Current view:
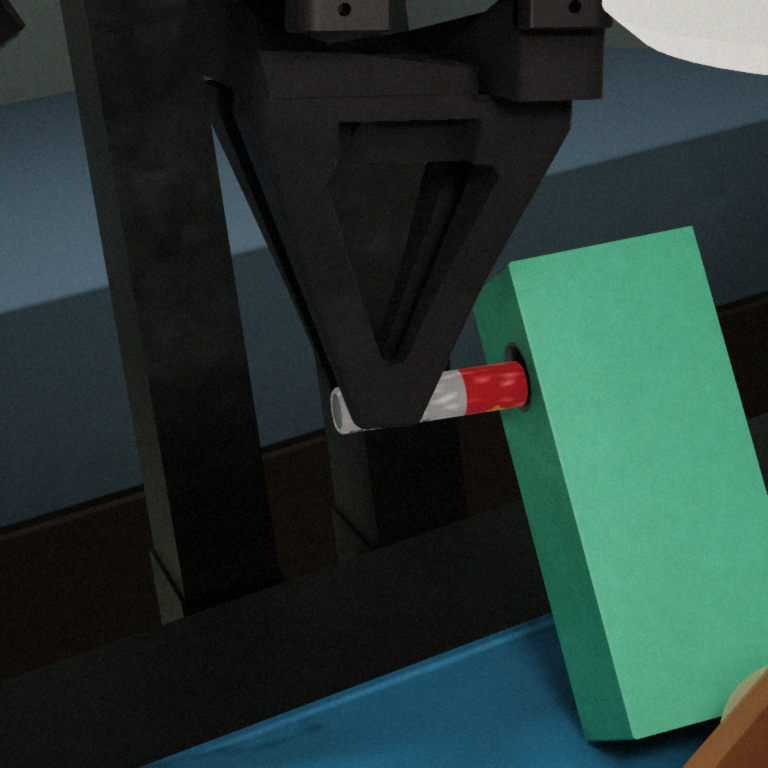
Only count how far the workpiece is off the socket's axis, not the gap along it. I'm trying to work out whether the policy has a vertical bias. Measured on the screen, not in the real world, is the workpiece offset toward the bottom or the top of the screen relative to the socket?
Bottom
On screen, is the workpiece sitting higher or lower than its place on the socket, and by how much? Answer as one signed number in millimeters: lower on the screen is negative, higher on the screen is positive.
-1.5 mm
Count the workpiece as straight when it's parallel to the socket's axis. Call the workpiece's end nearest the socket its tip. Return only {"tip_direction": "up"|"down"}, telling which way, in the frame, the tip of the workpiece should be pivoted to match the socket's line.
{"tip_direction": "up"}
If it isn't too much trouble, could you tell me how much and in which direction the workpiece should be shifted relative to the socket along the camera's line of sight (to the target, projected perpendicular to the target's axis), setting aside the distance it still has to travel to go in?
5.2 mm away from the camera
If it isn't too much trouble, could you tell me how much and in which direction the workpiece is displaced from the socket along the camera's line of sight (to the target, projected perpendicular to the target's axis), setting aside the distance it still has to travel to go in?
5.2 mm toward the camera
